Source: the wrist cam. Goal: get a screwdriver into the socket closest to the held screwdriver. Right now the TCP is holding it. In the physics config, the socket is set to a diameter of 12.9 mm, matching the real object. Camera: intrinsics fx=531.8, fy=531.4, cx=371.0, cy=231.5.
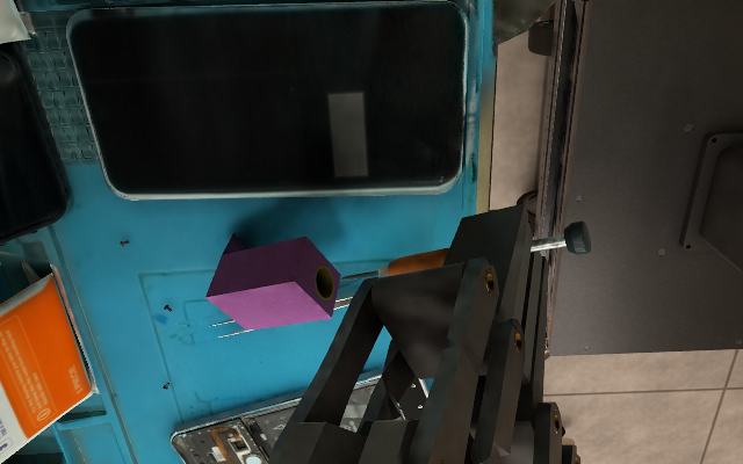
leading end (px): (340, 279)
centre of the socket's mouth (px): (324, 283)
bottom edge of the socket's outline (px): (327, 298)
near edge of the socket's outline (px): (316, 284)
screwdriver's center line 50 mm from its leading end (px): (448, 260)
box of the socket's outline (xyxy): [316, 268, 332, 298]
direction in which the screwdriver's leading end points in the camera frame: [-0.83, 0.19, 0.53]
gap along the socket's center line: 8.3 mm
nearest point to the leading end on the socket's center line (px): (341, 280)
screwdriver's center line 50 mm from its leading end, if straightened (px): (453, 259)
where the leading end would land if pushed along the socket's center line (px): (324, 282)

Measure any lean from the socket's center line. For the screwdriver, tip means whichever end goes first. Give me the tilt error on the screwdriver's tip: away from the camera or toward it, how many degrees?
Away from the camera, 6°

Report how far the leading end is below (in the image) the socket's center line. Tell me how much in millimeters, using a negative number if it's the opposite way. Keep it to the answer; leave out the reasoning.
-0.4

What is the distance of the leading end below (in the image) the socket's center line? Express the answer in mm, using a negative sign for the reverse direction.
-0.4
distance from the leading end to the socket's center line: 0.4 mm
